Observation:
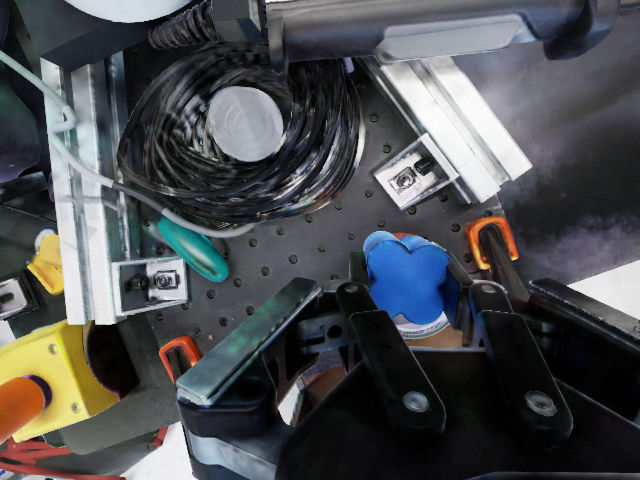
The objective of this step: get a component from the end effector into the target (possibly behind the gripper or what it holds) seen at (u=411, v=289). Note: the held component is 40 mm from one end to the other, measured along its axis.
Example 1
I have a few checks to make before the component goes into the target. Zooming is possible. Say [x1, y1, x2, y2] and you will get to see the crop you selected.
[250, 120, 530, 400]
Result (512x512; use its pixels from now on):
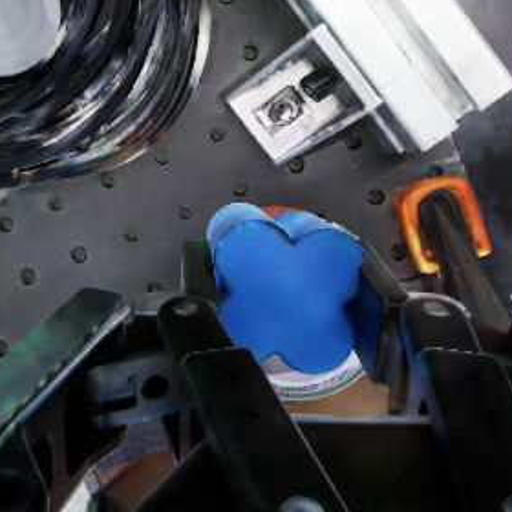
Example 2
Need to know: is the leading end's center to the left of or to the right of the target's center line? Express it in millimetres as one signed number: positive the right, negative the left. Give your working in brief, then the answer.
Leading end at [263, 265], target at [295, 309]
Gap along the axis ≈ 22.6 mm
Pushed straight in, it lands at [254, 254]
Its miss has a component of 42.7 px to the left
Scale that way ≈ 2.96 px/mm
Offset = 42.7 / 2.96 = 14.4 mm
Answer: -14.4
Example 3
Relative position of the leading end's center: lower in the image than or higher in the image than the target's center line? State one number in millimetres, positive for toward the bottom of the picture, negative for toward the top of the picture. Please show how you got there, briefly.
Leading end at [263, 265], target at [295, 309]
Gap along the axis ≈ 22.6 mm
Pushed straight in, it lands at [254, 254]
Its miss has a component of 54.7 px toward the top of the picture
Scale that way ≈ 2.87 px/mm
Offset = 54.7 / 2.87 = 19.1 mm
Answer: -19.1
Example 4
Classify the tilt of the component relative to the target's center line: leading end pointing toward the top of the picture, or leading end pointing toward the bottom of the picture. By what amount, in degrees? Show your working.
Leading end at [263, 265]
30 mm back along its center line: [278, 289]
If it were straight, that would be at [278, 285]
The difference has a component of 3.9 px toward the bottom of the picture
At about 3.8 px/mm, that's 3.9 / 3.8 = 1.0 mm
Its tail end leans asin(1.0 / 30) = 2° that way, so its leading end points toward the top of the picture
Answer: 2 deg up
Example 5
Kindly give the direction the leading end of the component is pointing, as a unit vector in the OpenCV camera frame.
[0.08, -0.13, 0.99]
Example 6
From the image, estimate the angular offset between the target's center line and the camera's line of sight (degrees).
17
